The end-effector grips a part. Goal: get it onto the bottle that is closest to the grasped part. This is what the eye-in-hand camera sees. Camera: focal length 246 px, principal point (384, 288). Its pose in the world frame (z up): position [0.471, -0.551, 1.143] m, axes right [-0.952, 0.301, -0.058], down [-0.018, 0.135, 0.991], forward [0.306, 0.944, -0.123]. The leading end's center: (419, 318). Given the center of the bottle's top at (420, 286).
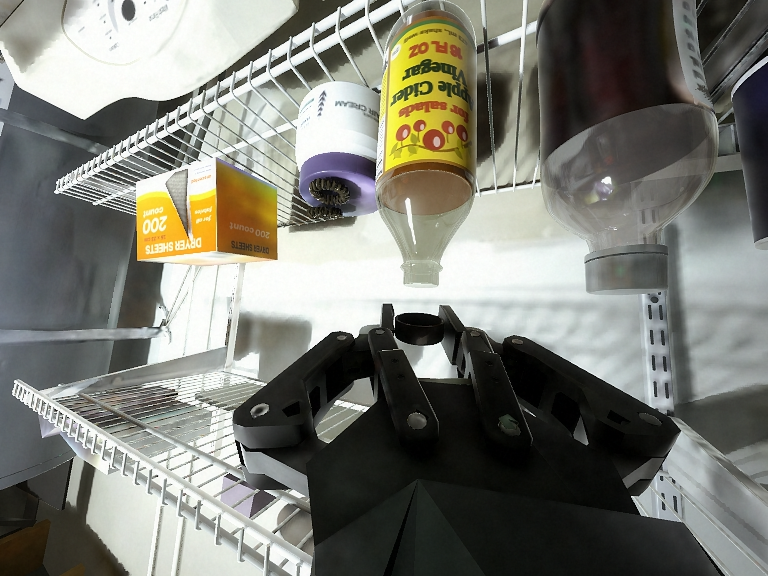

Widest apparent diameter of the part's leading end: 50 px
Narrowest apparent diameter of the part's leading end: 14 px
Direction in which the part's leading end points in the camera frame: [0.03, -0.99, -0.16]
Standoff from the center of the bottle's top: 22.4 mm
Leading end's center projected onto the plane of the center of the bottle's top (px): (420, 282)
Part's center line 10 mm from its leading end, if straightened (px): (418, 335)

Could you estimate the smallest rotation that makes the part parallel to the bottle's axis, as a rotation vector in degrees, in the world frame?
[16, -4, 0]

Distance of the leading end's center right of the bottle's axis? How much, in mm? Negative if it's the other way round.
0.1

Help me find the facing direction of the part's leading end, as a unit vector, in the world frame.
[-0.06, -0.28, -0.96]

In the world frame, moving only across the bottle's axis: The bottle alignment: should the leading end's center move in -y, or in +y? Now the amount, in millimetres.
Unclear from this view: somewhere between 14.0 mm +y and 27.0 mm +y. A closer look or another angle would help.

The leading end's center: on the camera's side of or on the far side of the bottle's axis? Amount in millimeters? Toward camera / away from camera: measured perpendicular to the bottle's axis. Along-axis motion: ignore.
Hard to tell from this view: probably between 27.0 mm to the camera's side and 7.0 mm to the camera's side. A closer look or another angle would help.

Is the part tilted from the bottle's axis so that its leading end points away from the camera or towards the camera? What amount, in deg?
17° towards

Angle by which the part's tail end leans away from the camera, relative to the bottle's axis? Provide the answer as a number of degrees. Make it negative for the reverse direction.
17

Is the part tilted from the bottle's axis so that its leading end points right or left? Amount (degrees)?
1° right
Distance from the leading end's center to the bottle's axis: 16.5 mm
